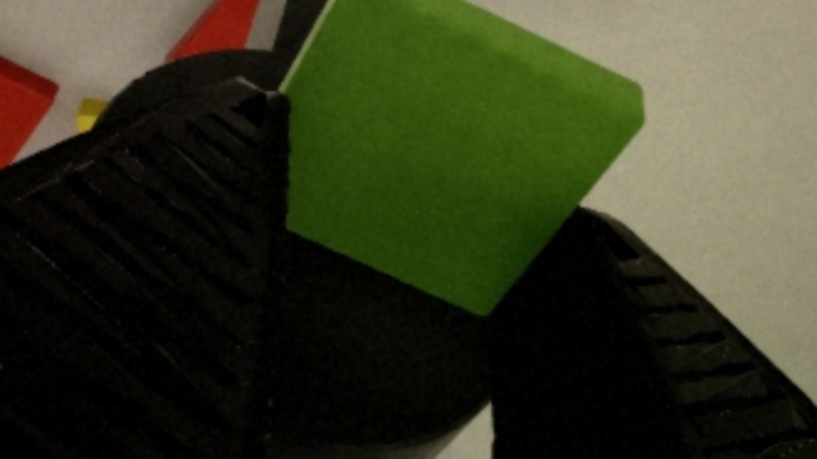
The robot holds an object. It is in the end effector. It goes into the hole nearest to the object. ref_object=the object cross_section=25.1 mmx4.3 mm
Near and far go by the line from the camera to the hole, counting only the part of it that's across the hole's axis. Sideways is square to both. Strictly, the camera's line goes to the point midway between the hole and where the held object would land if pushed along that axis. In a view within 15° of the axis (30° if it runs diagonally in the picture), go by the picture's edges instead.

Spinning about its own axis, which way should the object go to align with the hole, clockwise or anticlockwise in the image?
It should go anticlockwise.
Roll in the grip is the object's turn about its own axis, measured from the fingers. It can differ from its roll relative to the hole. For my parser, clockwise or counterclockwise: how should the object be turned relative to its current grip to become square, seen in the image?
counterclockwise
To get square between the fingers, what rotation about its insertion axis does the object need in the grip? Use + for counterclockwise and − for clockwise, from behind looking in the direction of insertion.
7°
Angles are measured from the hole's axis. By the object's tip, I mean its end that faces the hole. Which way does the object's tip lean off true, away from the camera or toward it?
Toward
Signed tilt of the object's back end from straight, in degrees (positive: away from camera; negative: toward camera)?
+6°
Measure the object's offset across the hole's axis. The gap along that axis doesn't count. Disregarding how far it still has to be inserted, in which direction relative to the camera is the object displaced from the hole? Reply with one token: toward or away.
toward
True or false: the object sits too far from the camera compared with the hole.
False
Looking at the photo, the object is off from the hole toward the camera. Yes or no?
Yes
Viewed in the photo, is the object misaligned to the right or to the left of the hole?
Right
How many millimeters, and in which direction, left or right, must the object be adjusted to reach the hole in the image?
4.3 mm, left
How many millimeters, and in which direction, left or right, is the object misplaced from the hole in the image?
4.3 mm, right
